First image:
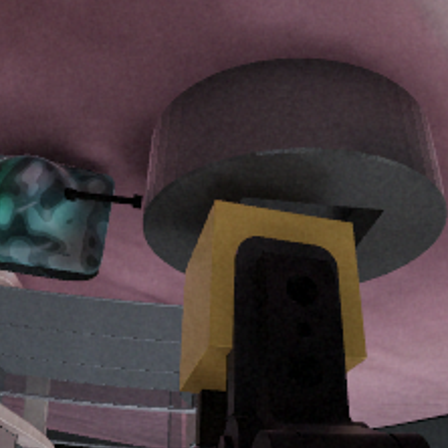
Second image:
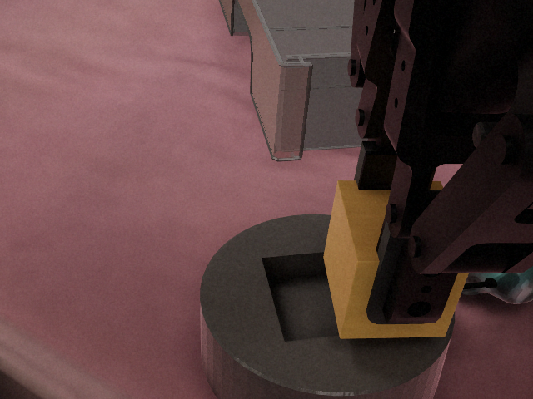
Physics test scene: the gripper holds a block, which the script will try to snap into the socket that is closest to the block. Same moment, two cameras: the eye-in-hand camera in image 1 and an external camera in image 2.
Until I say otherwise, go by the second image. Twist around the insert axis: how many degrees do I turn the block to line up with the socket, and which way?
6°, counterclockwise
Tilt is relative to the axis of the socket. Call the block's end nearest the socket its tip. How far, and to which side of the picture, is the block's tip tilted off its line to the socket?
3° to the left
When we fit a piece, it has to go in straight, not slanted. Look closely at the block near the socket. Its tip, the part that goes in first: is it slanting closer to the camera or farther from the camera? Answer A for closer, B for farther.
B
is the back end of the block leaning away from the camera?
no
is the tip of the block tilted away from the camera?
yes
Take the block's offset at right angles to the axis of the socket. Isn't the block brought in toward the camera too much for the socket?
Yes
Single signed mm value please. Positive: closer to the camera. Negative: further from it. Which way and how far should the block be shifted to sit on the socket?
-9.2
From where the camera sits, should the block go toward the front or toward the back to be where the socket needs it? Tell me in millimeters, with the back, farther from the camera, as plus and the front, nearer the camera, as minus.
+9.2 mm
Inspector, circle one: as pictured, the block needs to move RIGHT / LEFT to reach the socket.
Left
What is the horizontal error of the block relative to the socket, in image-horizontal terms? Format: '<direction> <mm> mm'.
right 17.6 mm
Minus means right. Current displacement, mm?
-17.6 mm
